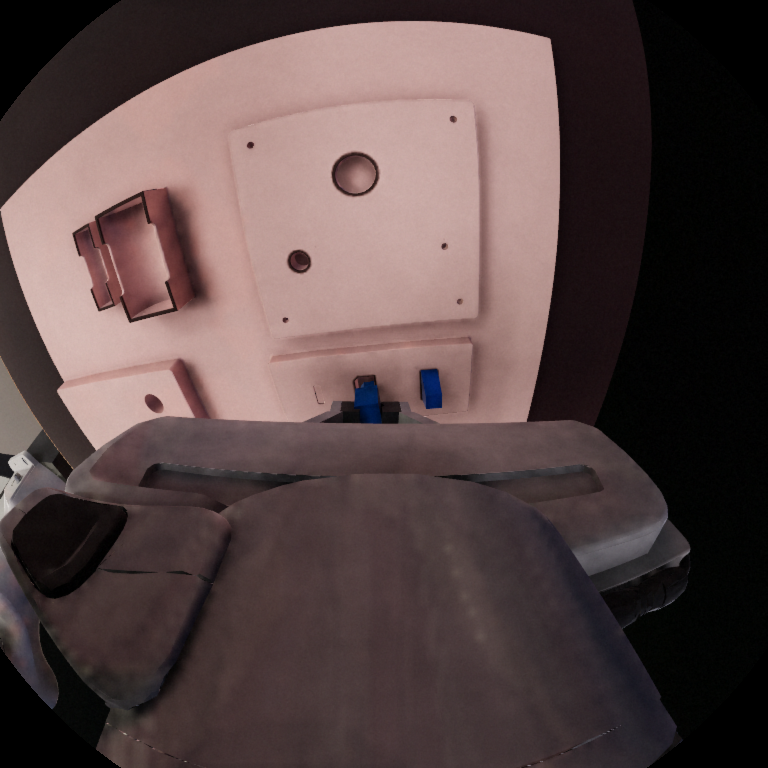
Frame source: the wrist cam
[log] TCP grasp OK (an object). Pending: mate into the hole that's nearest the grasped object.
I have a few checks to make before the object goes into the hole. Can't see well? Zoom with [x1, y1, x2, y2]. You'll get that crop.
[320, 350, 420, 450]
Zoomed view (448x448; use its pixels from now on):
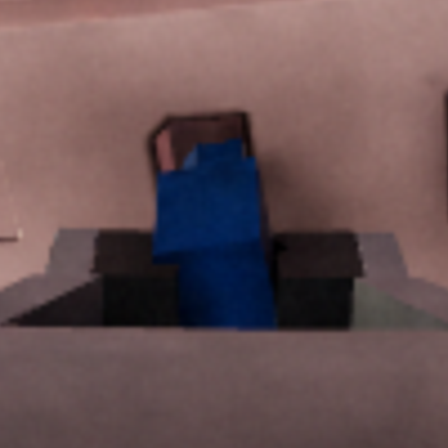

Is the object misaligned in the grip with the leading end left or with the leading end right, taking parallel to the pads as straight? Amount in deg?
0°

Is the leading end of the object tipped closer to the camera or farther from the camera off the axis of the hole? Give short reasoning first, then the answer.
If it were straight, the object would be seen about 38° from end-on
It's seen about 32° from end-on
Its back end leans 38 - 32 = 6° closer to the camera, so its leading end points farther from the camera
Final answer: farther

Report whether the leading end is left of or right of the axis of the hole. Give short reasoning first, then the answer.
Leading end at (222, 197), hole at (206, 183)
Gap along the axis ≈ 3.6 mm
Pushed straight in, it lands at (222, 180)
Its miss has a component of 16.7 px right
Scale that way ≈ 7.65 px/mm
Offset = 16.7 / 7.65 = 2.2 mm
Final answer: right

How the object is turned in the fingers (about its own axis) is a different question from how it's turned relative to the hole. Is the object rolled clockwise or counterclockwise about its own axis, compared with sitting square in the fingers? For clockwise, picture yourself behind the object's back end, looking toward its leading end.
counterclockwise
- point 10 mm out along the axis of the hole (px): (205, 231)
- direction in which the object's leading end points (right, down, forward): [-0.05, -0.50, 0.86]
